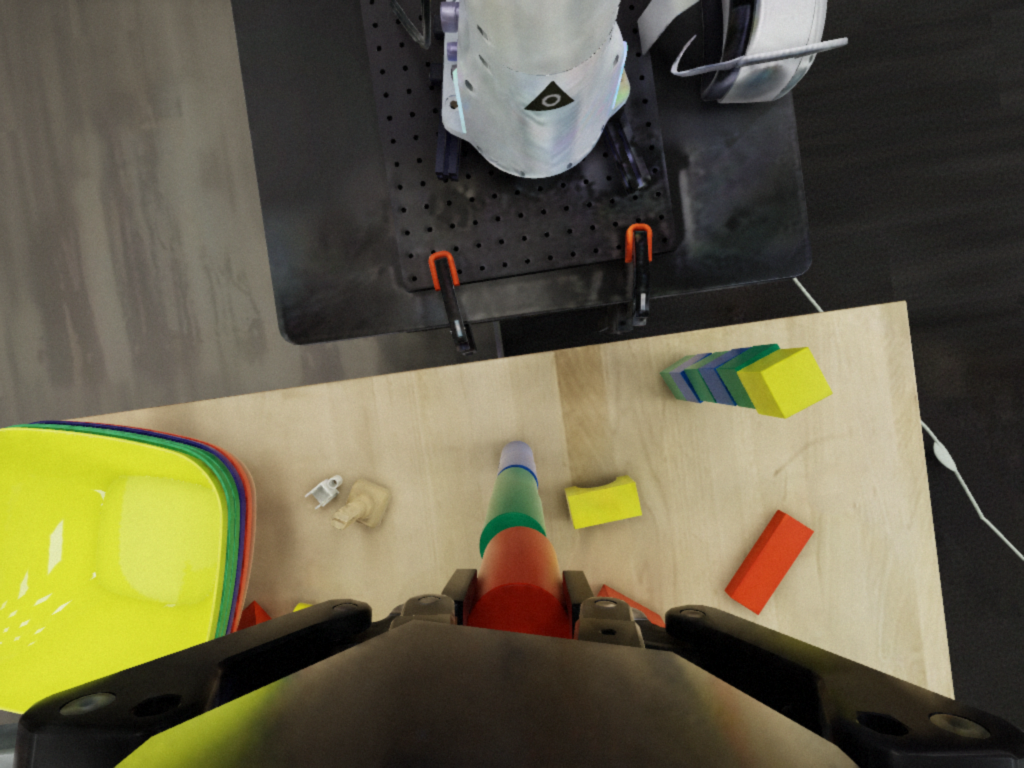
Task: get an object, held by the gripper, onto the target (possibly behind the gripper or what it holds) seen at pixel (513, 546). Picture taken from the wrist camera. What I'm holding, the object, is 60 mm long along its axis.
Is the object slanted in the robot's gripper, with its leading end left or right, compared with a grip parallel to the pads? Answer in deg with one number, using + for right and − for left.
0
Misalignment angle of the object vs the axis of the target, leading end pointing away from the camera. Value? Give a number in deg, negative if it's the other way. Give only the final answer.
4
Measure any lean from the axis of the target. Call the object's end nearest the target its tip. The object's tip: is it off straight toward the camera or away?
Away, by 4°.
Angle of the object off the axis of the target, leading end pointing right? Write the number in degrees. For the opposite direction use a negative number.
0
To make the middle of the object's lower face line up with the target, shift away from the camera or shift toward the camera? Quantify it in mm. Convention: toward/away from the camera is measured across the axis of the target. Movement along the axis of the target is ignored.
toward, 0.5 mm
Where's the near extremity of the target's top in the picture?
(514, 512)
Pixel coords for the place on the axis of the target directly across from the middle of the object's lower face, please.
(512, 562)
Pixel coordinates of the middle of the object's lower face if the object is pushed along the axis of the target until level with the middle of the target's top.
(520, 548)
